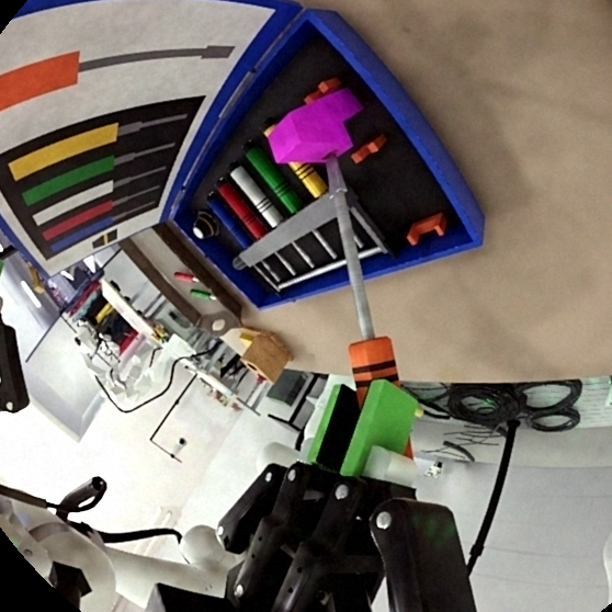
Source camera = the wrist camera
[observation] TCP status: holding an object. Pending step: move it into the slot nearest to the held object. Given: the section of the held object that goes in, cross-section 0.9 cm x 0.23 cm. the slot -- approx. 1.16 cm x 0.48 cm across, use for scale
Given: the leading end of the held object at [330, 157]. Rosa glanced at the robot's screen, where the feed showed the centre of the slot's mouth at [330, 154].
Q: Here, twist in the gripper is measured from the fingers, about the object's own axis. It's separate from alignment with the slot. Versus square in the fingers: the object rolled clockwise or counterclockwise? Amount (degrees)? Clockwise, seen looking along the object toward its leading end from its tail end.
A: Can't tell exactly from this view: somewhere between 8° clockwise and 24° counterclockwise. A closer look or another angle would help.

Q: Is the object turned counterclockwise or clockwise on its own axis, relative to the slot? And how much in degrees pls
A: Can't tell exactly from this view: somewhere between 6° clockwise and 26° counterclockwise. I'd look again from closer, or from another side.

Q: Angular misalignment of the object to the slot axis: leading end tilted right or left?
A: right

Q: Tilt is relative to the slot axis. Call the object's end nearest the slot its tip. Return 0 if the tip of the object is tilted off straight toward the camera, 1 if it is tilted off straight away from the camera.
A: 1

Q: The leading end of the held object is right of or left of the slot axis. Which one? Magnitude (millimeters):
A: left, 0.4 mm

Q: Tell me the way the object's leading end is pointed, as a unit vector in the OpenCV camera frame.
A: [-0.18, -0.94, 0.28]

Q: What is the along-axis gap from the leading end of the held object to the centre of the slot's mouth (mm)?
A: 1.6 mm

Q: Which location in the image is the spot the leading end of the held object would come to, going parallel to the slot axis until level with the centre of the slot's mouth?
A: [329, 154]

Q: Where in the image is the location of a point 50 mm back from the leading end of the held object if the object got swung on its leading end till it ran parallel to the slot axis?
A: [362, 240]
